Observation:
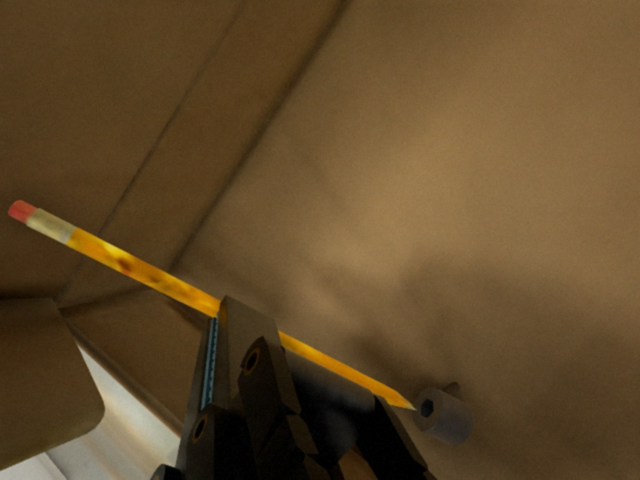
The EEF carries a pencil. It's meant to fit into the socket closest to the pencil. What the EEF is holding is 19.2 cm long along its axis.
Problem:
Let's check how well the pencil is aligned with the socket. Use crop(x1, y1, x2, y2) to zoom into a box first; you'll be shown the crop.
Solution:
crop(360, 360, 460, 460)
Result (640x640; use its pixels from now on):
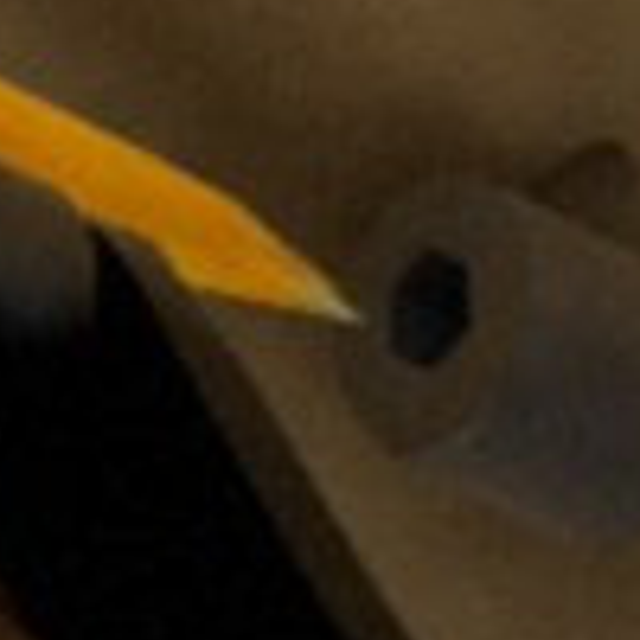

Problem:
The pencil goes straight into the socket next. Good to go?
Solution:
Not yet. Tilt the pencil's back end 7° to the far side, pivoting on its leading end. Move the pencil 3 mm toward the top of the picture and 3 mm to the near side. Then push it straight in.
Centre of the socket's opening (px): (429, 308)
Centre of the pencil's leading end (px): (365, 318)
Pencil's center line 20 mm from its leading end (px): (187, 229)
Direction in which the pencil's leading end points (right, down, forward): [0.78, 0.51, 0.37]
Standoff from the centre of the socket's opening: 3 mm
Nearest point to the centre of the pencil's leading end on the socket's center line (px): (401, 294)
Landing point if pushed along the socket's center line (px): (393, 332)
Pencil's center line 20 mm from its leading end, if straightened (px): (170, 220)
